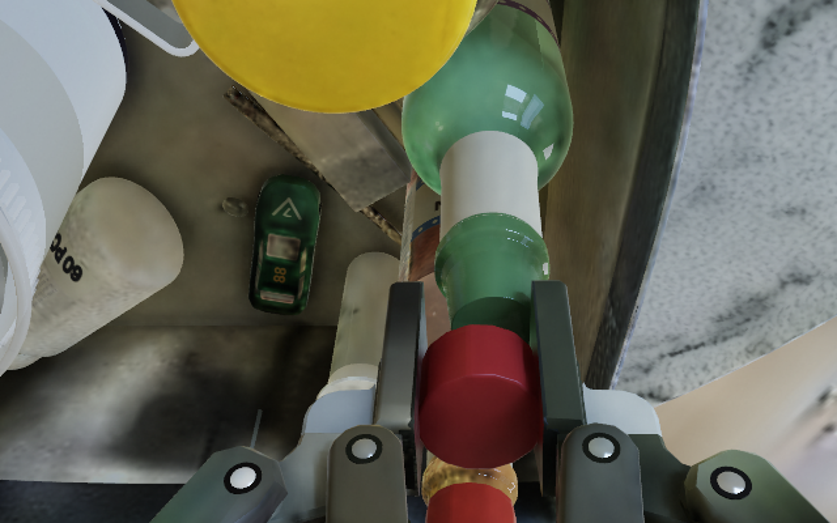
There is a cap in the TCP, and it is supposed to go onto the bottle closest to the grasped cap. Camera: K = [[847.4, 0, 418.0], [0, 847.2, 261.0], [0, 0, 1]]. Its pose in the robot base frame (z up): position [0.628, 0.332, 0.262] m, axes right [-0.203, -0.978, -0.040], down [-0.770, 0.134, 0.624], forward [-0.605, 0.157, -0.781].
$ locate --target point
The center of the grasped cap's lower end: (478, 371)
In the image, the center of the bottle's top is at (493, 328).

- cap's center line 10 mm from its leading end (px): (479, 407)
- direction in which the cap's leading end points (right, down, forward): [0.04, -0.55, 0.84]
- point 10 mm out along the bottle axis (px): (495, 363)
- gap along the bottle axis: 12.4 mm
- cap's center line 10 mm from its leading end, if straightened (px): (479, 410)
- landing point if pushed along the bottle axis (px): (477, 327)

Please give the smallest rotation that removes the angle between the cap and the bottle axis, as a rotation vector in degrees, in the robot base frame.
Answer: [-1, -5, 0]

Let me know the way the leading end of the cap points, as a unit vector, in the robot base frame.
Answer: [-0.09, 0.02, -1.00]

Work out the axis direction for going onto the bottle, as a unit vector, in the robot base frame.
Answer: [0.00, 0.00, -1.00]

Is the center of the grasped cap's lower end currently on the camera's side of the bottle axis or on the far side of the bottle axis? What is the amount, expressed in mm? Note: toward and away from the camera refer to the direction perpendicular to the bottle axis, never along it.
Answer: camera's side, 0.5 mm

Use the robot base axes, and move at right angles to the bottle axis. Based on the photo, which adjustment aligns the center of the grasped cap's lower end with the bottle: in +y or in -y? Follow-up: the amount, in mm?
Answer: -y, 3.2 mm

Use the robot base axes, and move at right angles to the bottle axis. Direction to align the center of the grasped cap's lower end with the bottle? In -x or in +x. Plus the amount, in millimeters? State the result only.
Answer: -x, 0.9 mm

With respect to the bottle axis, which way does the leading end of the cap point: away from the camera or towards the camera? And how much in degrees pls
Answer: away, 5.3°

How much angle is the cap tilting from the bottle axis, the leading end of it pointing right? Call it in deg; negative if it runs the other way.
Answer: -0.5
